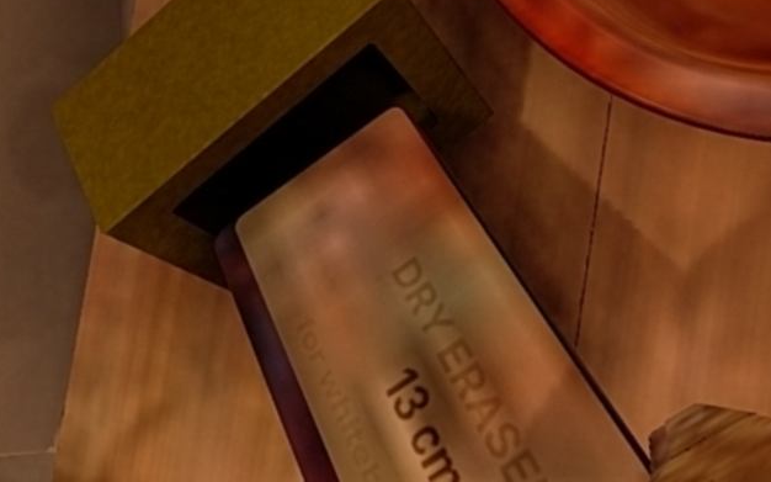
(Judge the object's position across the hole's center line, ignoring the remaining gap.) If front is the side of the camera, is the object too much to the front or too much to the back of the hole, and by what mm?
Too much to the back, 13.5 mm.

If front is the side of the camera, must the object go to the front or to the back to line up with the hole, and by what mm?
To the front, 13.5 mm.

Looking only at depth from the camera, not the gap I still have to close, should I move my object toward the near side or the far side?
Toward the near side.

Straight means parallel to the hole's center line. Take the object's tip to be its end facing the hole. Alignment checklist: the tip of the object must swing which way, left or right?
left

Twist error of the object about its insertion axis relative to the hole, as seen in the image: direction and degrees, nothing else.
clockwise 3.9°

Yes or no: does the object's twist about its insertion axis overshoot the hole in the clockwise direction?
Yes

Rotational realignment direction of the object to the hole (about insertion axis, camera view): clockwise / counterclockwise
counterclockwise

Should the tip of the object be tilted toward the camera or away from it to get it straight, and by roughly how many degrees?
Toward the camera, 7.4°
